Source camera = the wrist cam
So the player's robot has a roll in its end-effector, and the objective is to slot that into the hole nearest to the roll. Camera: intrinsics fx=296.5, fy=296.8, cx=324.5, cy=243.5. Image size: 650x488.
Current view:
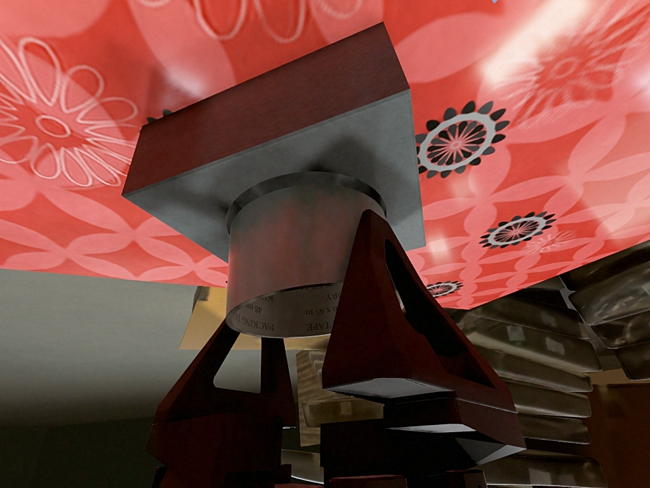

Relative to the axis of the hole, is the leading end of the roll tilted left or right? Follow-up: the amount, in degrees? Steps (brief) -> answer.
Leading end at (309, 235)
30 mm back along its center line: (314, 287)
If it were straight, that would be at (314, 286)
The difference has a component of 0.6 px right
At about 2.03 px/mm, that's 0.6 / 2.03 = 0.3 mm
Its back end leans asin(0.3 / 30) = 1° that way, so its leading end points left
Final answer: 1° left

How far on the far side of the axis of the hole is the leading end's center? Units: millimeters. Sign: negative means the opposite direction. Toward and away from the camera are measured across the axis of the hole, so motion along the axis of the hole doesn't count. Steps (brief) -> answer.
Leading end at (309, 235), hole at (308, 227)
Gap along the axis ≈ 3.0 mm
Pushed straight in, it lands at (309, 230)
Its miss has a component of 3.5 px farther from the camera
Scale that way ≈ 1.0 px/mm
Offset = 3.5 / 1.0 = 3.5 mm
Final answer: 3.5
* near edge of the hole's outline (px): (303, 171)
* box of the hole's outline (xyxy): [226, 171, 386, 262]
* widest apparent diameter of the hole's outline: 160 px
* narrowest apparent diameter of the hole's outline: 90 px
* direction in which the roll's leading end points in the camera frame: [-0.11, -0.87, 0.49]
